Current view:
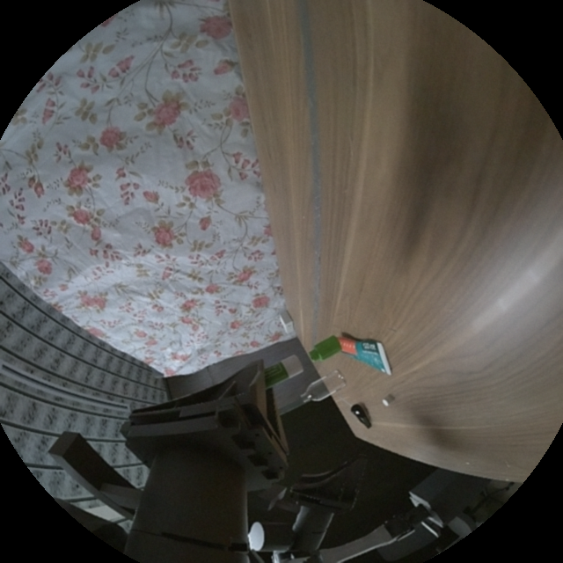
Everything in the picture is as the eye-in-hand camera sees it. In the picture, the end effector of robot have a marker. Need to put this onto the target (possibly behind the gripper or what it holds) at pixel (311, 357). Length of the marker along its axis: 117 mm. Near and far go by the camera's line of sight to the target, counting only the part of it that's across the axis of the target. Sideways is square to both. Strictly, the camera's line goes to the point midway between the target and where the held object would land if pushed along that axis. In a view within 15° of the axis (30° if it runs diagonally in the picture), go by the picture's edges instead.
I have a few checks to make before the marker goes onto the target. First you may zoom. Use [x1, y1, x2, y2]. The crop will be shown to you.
[240, 310, 340, 410]
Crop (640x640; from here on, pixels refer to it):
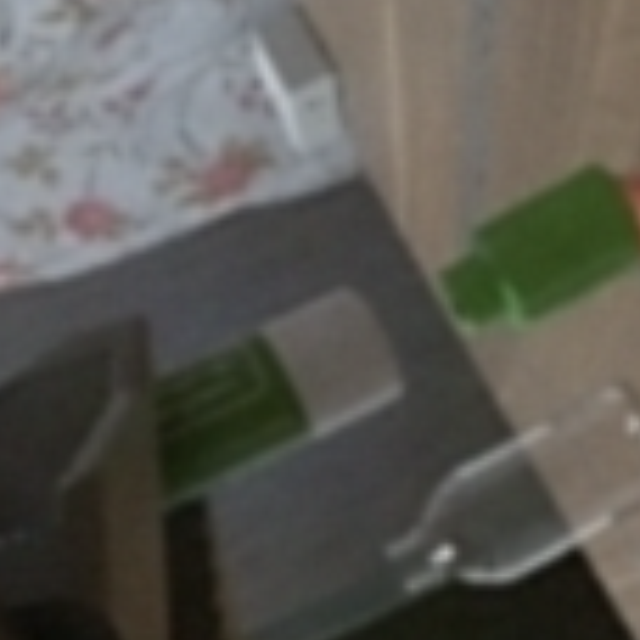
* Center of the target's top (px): [454, 304]
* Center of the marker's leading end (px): [374, 340]
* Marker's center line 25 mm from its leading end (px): [212, 418]
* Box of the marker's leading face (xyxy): [345, 286, 404, 393]
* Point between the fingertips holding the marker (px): [132, 387]
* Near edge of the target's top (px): [459, 301]
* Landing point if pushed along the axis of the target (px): [452, 299]
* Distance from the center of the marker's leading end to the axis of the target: 0.0008 m
